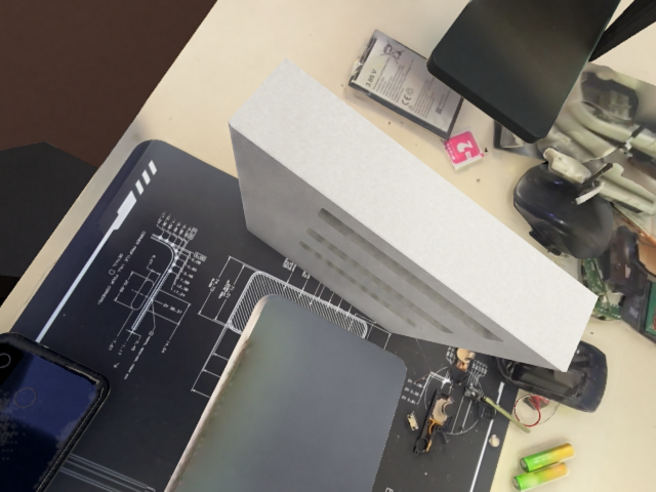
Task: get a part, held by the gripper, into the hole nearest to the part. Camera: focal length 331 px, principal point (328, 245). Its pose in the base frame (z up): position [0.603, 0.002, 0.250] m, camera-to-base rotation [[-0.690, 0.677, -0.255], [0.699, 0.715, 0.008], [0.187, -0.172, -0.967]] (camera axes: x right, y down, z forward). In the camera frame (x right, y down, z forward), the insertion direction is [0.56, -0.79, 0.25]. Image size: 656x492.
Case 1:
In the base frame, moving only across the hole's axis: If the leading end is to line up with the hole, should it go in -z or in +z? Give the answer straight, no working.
+z
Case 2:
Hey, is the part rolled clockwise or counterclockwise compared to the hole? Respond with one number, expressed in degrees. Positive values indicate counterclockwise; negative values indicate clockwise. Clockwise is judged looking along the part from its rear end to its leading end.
-15
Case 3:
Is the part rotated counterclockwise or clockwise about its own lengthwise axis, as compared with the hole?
clockwise
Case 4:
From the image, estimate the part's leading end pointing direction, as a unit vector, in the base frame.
[-0.93, -0.34, -0.12]
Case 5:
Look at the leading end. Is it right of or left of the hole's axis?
left
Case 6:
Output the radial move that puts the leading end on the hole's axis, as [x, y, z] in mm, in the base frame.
[-0.4, 2.2, 2.3]
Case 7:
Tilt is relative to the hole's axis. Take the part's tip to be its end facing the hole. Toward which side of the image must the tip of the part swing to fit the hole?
Right
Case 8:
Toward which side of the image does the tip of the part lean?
Left
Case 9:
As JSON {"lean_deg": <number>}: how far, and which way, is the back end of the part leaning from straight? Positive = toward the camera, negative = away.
{"lean_deg": 4}
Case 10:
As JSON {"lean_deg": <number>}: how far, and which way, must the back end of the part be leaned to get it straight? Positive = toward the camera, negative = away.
{"lean_deg": -4}
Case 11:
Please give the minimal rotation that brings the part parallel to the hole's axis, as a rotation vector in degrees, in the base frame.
[-1, 7, -10]
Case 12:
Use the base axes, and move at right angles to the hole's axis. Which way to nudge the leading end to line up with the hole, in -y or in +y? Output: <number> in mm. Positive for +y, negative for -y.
2
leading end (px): (342, 328)
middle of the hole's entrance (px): (379, 282)
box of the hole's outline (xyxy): [305, 227, 455, 334]
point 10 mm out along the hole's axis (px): (367, 300)
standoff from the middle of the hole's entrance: 26 mm
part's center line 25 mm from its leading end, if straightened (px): (309, 379)
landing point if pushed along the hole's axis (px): (373, 279)
